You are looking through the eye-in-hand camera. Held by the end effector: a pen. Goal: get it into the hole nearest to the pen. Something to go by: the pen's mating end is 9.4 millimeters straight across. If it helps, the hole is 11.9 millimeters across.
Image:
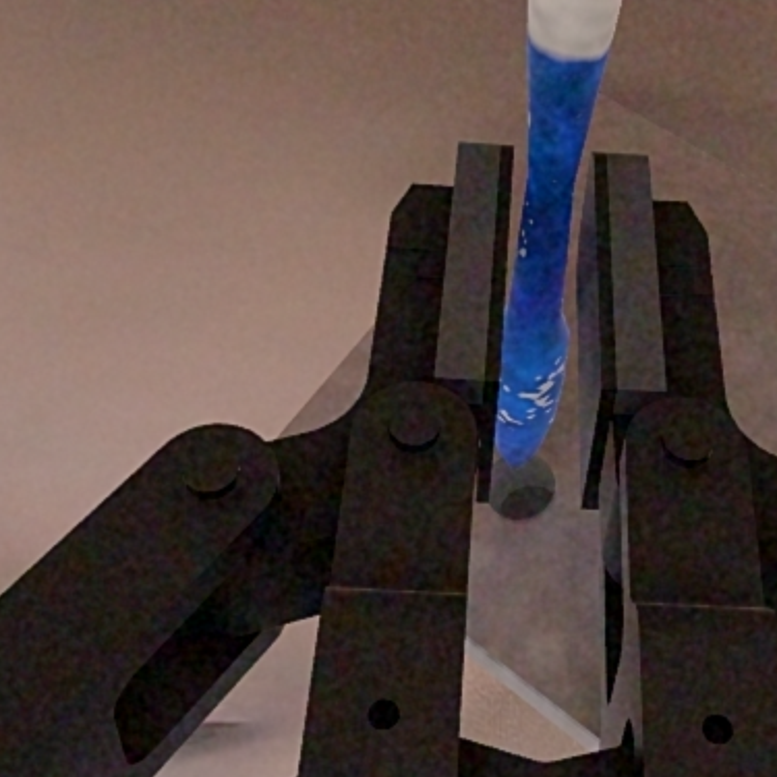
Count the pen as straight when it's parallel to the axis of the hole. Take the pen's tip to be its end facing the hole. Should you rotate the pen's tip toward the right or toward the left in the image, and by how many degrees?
Toward the right, 10.0°
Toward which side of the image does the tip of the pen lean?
Left
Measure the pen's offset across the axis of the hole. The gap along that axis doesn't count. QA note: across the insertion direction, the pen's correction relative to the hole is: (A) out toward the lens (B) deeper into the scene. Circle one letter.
A
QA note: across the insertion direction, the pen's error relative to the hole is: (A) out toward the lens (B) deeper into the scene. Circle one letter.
B
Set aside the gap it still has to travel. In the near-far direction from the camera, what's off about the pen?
It's too far from the camera.
